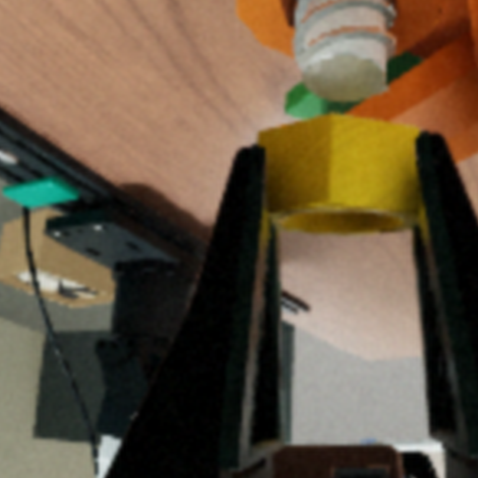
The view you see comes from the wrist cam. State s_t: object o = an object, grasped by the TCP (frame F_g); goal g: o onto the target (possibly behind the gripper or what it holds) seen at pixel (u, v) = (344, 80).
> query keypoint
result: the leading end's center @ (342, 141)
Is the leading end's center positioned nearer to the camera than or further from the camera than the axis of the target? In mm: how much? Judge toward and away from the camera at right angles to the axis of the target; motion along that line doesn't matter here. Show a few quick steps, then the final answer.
Leading end at (342, 141), target at (344, 80)
Gap along the axis ≈ 8.8 mm
Pushed straight on, it lands at (342, 102)
Its miss has a component of 22.3 px further from the camera
Scale that way ≈ 2.82 px/mm
Offset = 22.3 / 2.82 = 7.9 mm
=> 7.9 mm further
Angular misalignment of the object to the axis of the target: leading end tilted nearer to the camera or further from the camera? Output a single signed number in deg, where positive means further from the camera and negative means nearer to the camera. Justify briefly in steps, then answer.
If it were straight, the object would be seen about 61° from end-on
It's seen about 73° from end-on
Its rear end leans 73 - 61 = 12° further from the camera, so its leading end points nearer to the camera
=> -12
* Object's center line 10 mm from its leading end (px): (342, 192)
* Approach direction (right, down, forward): [0.01, -0.87, 0.49]
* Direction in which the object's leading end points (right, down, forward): [0.01, -0.95, 0.30]
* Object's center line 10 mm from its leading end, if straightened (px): (342, 188)
